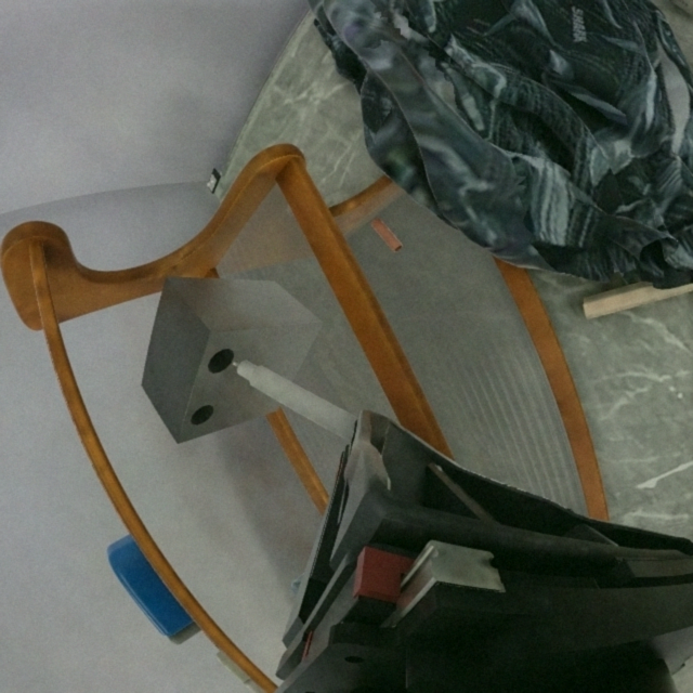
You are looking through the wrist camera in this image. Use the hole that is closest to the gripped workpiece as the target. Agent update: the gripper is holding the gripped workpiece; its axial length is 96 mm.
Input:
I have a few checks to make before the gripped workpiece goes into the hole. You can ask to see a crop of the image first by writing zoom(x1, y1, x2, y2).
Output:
zoom(170, 300, 300, 430)
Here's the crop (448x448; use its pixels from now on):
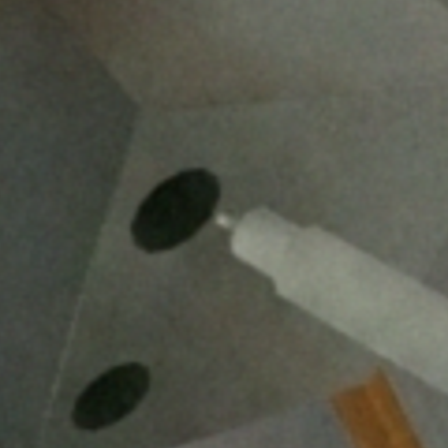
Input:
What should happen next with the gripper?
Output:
Tilt the gripped workpiece's tail end 15 degrees left, pivoting on its leading end. Shift the gripped workpiece 4.1 mm left and 4.1 mm closer to the camera. Then push it straight in.
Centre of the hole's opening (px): x=176, y=211
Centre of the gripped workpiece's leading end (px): x=219, y=213
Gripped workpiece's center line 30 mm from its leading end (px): x=399, y=318
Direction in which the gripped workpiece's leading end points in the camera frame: [-0.86, -0.40, 0.32]
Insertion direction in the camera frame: [-0.71, -0.60, 0.38]
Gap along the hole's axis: 2.0 mm
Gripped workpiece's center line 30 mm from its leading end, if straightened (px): x=359, y=369
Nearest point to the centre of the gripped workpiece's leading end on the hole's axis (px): x=184, y=221
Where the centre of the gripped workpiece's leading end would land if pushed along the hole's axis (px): x=211, y=204
